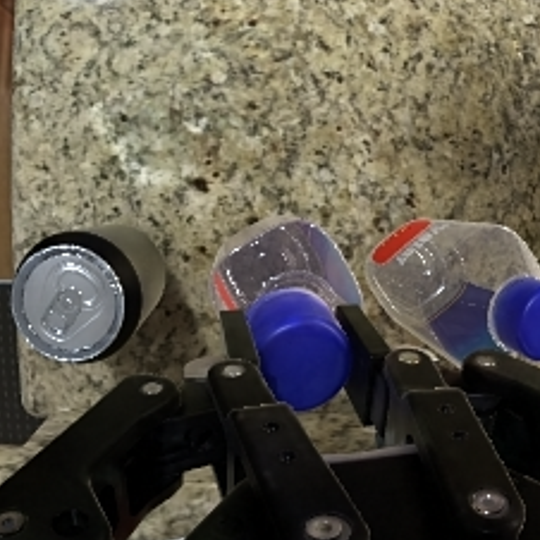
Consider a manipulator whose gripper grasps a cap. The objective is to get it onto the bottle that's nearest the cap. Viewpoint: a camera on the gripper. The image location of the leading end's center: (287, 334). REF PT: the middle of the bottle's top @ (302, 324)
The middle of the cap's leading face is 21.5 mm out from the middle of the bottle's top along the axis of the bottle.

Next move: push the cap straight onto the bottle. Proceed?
Not yet. Tilt the cap's tail end 5.1° to the left and 11.3° toward the top of the picture, pivoting on its leading end. Move the cap 0.74 cm to the right and 0.14 cm toward the bottom of the picture. Then guide it straight on.

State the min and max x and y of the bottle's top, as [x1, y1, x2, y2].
[266, 288, 338, 359]

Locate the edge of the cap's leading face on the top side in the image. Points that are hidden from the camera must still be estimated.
(290, 287)

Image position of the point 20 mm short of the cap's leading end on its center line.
(299, 364)

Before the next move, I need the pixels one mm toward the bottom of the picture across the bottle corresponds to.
2.8

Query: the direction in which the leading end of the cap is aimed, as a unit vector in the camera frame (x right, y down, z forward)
[-0.01, -0.26, 0.97]

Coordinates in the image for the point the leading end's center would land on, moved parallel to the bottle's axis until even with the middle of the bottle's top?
(281, 320)
